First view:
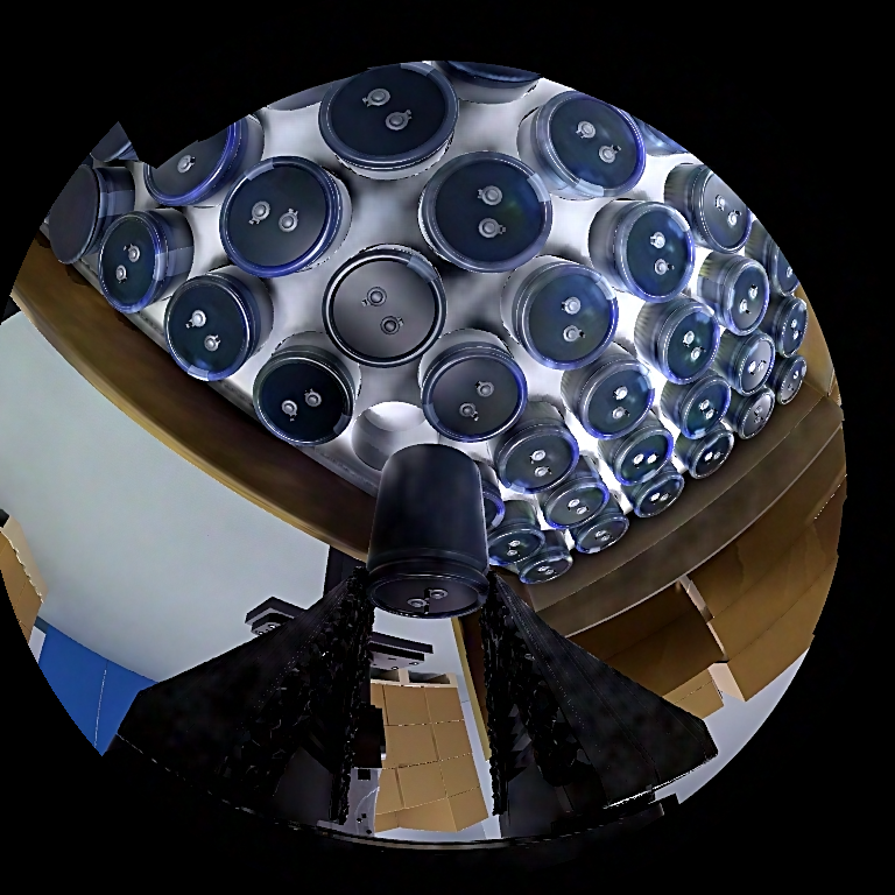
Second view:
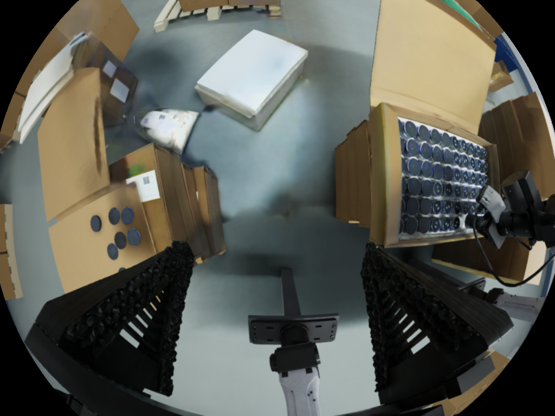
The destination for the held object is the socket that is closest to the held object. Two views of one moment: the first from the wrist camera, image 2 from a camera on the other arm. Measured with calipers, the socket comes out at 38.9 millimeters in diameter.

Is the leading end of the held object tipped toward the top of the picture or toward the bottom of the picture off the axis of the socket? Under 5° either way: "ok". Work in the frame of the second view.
Up
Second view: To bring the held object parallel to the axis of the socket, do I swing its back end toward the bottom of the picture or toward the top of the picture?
Up
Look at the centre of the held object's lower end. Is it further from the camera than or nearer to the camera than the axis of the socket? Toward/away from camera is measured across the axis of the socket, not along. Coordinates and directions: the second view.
Further
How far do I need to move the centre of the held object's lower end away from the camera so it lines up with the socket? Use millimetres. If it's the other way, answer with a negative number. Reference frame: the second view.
-9.3
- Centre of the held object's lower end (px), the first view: (431, 478)
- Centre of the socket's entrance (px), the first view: (394, 440)
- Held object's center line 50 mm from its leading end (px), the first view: (427, 601)
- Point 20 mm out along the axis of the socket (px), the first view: (393, 470)
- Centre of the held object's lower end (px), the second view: (468, 219)
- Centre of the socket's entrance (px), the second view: (460, 222)
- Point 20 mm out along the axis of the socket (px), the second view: (465, 223)
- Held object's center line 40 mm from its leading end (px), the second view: (478, 223)
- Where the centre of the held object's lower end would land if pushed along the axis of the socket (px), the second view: (462, 218)
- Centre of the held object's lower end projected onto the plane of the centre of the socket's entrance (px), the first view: (427, 439)
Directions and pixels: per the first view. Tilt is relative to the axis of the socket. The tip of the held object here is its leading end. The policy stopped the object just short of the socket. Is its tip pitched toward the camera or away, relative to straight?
Its tip is pitched toward the camera.
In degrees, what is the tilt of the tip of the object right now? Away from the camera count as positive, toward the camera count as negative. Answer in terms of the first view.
-3°
